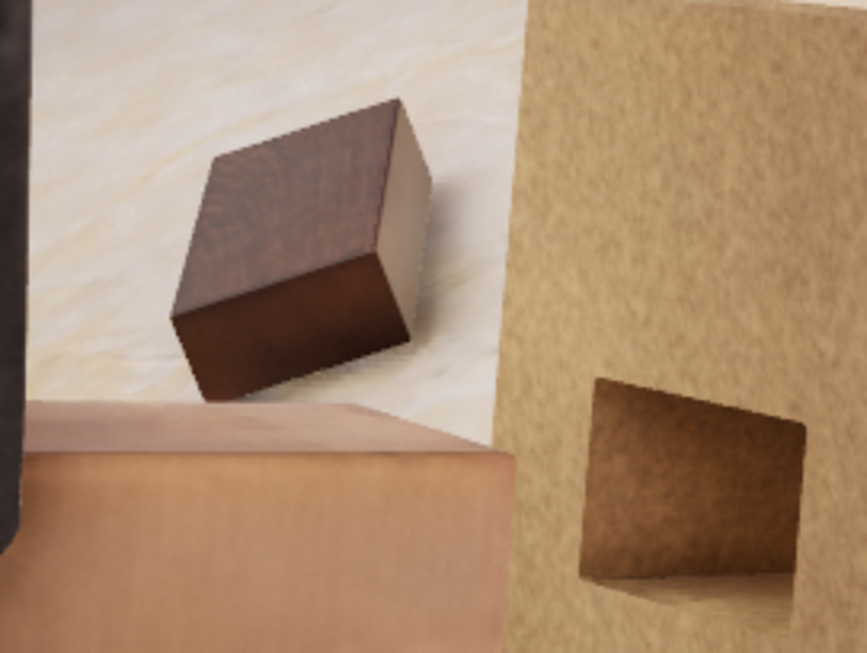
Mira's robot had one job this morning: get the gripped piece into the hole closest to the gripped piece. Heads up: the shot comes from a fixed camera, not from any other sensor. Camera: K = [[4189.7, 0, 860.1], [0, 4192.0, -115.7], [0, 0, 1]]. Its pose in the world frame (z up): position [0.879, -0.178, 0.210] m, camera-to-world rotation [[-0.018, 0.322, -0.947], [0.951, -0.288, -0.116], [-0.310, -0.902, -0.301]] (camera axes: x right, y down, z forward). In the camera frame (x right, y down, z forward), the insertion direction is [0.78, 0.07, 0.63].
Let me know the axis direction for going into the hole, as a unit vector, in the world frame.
[-0.58, 0.64, -0.50]
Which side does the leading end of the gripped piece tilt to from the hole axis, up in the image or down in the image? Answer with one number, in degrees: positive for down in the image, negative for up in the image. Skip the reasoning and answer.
1
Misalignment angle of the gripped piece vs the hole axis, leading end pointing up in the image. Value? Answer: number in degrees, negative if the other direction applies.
-1
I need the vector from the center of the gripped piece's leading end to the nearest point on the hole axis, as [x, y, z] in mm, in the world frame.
[-0.6, 0.5, 1.3]
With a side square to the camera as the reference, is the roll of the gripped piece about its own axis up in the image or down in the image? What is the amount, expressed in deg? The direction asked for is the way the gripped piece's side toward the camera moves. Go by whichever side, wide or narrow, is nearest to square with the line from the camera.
9 degrees down
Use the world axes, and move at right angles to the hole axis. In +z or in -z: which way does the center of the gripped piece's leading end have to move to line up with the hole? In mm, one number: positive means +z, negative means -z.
1
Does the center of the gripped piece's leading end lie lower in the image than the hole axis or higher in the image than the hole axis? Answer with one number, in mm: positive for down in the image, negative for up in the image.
2
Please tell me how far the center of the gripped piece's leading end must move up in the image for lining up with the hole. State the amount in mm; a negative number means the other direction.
2
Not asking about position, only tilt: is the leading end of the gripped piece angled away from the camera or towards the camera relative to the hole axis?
Towards
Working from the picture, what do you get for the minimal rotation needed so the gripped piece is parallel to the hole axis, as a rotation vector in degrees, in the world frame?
[-2, 2, 6]
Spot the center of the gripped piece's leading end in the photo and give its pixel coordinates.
(429, 532)
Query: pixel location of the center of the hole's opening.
(688, 504)
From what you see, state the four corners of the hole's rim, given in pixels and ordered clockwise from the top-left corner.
(594, 375), (807, 423), (789, 641), (577, 579)
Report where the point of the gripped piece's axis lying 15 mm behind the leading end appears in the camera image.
(230, 533)
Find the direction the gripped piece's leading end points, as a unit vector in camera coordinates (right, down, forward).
[0.84, 0.07, 0.53]
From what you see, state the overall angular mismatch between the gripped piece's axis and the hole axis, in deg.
7
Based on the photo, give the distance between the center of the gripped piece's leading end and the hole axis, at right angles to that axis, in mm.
2
